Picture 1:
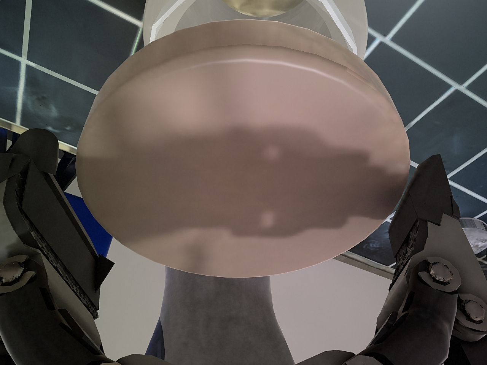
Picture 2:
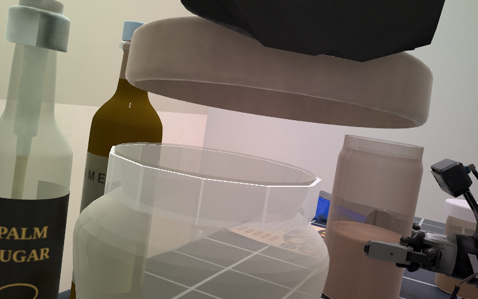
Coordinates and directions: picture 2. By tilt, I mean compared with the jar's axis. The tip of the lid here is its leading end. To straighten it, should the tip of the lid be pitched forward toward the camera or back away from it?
The tip should be pitched back away from the camera.
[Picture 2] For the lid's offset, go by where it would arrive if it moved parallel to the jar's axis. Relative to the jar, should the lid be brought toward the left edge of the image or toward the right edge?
It should be brought toward the left edge.
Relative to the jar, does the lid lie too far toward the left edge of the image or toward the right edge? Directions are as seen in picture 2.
It lies too far toward the right edge.
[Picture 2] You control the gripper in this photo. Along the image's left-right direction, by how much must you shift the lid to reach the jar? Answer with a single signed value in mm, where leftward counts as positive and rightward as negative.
+17.4 mm
